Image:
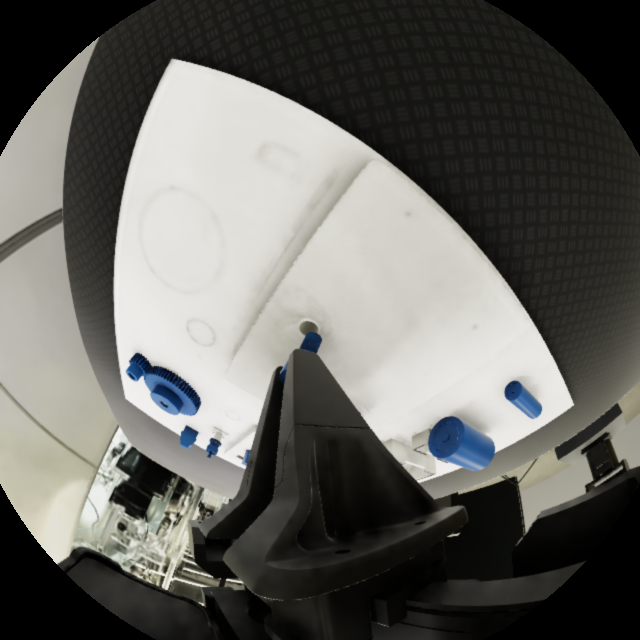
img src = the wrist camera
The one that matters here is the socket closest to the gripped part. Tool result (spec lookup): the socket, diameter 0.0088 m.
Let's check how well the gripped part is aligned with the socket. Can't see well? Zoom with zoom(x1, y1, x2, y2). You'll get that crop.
zoom(260, 280, 360, 380)
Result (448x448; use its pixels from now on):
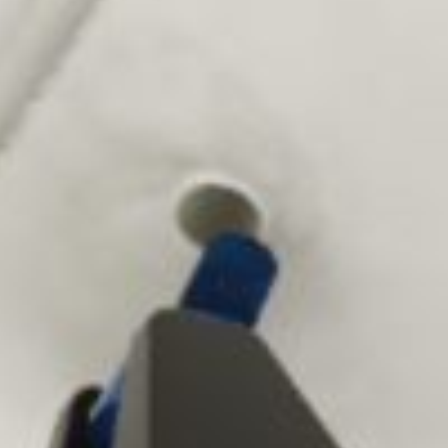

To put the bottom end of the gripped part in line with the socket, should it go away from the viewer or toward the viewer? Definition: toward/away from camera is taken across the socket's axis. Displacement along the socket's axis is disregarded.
toward

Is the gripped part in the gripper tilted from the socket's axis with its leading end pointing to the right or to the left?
right

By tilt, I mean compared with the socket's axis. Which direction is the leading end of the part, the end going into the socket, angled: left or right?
right

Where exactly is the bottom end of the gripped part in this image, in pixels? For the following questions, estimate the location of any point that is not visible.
(240, 261)

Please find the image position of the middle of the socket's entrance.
(218, 220)

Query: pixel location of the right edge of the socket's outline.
(259, 232)

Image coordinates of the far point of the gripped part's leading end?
(231, 289)

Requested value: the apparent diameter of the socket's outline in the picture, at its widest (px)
85

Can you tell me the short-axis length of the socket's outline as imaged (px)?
65

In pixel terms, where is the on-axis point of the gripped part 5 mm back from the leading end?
(227, 291)

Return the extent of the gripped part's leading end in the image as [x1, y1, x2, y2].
[204, 230, 277, 292]

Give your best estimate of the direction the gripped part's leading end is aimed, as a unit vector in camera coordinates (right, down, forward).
[0.25, -0.54, 0.80]

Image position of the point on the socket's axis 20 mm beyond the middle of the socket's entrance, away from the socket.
(174, 354)

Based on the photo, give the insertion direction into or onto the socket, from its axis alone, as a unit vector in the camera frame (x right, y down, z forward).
[0.16, -0.58, 0.80]

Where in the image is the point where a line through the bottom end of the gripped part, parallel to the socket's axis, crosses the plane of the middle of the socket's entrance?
(243, 253)
